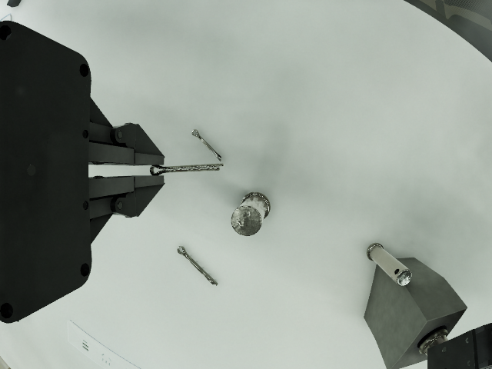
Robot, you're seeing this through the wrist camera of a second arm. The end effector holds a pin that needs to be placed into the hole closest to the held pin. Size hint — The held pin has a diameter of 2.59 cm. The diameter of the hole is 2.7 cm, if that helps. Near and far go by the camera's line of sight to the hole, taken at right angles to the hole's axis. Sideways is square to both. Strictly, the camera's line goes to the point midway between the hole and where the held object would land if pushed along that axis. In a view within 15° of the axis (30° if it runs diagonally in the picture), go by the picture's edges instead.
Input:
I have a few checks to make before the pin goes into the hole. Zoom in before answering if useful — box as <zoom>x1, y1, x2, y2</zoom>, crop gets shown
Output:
<zoom>380, 269, 480, 369</zoom>
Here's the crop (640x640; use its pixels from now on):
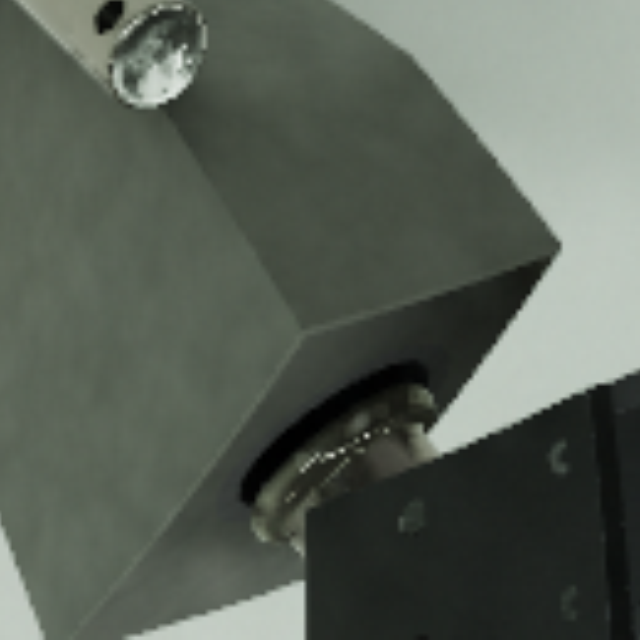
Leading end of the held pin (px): (335, 452)
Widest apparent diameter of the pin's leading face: 221 px
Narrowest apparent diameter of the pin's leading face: 57 px
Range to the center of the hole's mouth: 21.3 cm
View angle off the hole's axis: 69.3 deg

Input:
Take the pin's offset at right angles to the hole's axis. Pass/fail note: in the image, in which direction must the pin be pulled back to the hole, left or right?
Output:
Right
